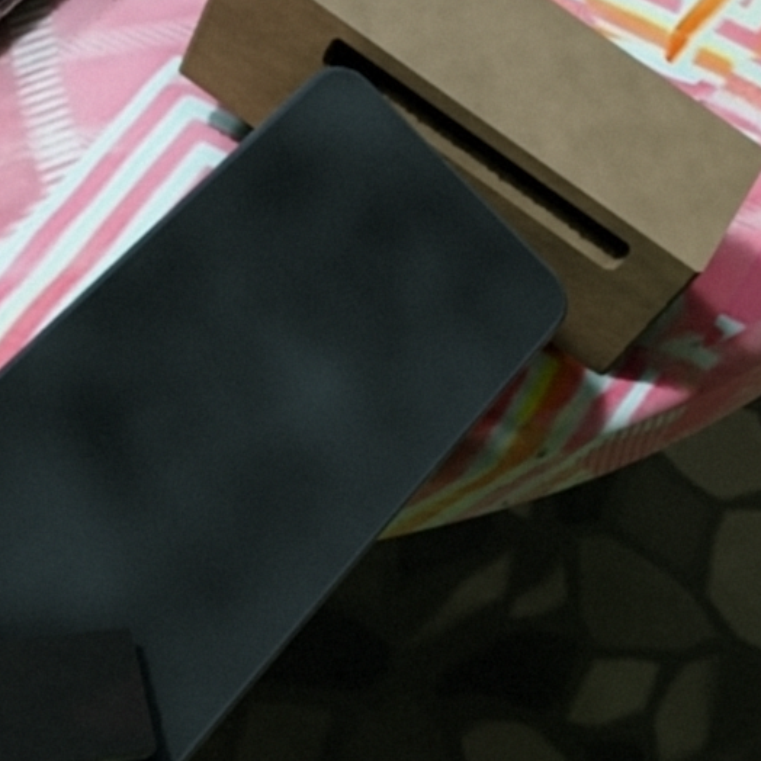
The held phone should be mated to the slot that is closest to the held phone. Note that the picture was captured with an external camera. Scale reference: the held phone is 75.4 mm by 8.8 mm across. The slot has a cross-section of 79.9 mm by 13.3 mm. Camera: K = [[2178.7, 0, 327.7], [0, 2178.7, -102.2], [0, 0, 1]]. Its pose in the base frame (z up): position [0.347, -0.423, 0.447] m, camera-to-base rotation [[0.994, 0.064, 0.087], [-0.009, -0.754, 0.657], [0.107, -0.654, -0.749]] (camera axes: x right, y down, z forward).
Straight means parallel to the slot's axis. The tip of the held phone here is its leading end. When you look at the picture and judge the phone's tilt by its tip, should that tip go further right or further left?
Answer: The tip should go further left.
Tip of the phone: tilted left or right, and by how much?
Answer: Right by 7°
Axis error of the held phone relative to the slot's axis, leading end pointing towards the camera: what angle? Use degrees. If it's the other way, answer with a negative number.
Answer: -2
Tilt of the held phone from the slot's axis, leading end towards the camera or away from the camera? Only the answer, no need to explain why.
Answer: away
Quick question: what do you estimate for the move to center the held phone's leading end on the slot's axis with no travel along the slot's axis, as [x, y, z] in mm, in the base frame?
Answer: [0.0, 0.0, 0.0]
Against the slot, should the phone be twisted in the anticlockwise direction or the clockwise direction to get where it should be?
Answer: anticlockwise
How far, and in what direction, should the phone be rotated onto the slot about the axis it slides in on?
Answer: 8 degrees counterclockwise
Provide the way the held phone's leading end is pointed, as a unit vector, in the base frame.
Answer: [0.62, 0.78, -0.06]
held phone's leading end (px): [454, 179]
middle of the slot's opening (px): [473, 153]
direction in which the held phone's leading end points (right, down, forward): [0.60, -0.51, 0.61]
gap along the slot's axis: 8.3 mm
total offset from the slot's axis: 0.0 mm
